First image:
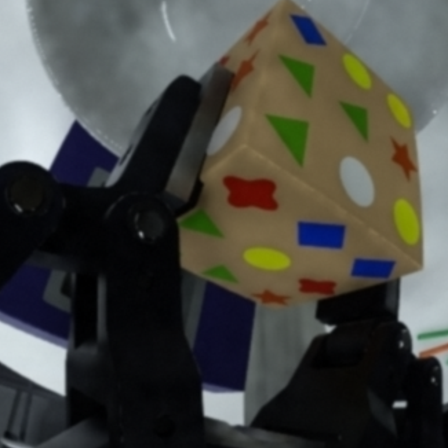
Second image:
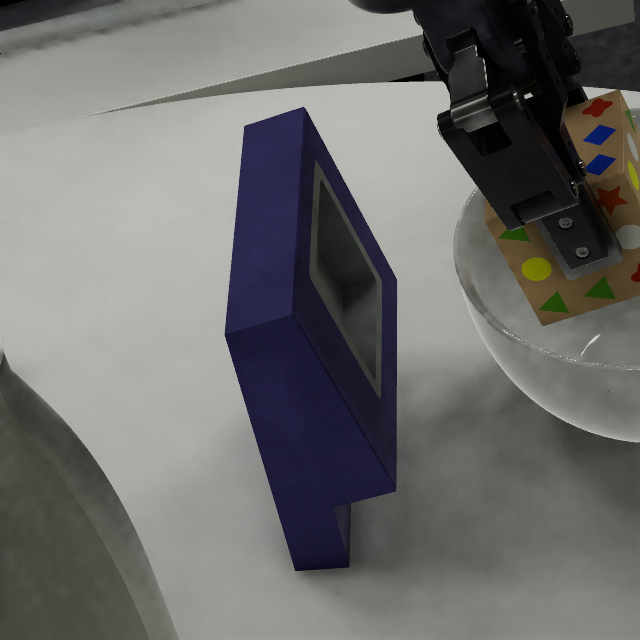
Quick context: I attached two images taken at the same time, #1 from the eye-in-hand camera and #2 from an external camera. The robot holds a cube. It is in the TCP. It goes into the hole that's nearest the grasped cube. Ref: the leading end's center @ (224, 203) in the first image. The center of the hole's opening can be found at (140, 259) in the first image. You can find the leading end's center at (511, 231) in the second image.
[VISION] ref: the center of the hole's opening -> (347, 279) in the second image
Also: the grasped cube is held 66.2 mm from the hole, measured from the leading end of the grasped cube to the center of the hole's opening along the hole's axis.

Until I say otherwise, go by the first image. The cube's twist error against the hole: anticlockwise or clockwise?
The twist error is clockwise.
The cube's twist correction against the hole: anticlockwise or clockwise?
The twist correction is anticlockwise.
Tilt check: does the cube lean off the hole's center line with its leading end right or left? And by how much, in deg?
0°
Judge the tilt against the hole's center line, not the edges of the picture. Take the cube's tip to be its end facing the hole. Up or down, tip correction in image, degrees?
Down 3°
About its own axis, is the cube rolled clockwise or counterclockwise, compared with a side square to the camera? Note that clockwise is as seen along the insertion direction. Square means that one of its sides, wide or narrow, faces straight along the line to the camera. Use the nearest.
counterclockwise
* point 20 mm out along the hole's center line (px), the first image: (159, 246)
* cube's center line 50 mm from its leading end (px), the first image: (342, 126)
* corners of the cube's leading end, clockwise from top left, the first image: (179, 101), (297, 177), (274, 311), (119, 237)
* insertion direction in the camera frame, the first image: [-0.54, 0.52, 0.66]
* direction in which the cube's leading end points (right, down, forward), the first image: [-0.54, 0.48, 0.70]
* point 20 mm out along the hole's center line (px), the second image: (396, 264)
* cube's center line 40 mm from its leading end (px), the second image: (612, 197)
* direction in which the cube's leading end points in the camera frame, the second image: [-0.89, 0.30, 0.33]
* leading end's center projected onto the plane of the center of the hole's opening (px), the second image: (347, 280)
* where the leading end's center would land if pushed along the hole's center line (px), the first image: (141, 260)
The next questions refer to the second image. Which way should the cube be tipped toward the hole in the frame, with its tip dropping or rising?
rising
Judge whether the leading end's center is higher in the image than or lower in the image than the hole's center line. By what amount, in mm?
lower, 0.4 mm
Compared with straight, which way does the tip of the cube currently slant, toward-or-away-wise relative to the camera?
Away from the camera
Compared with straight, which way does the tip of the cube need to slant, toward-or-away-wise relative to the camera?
Toward the camera
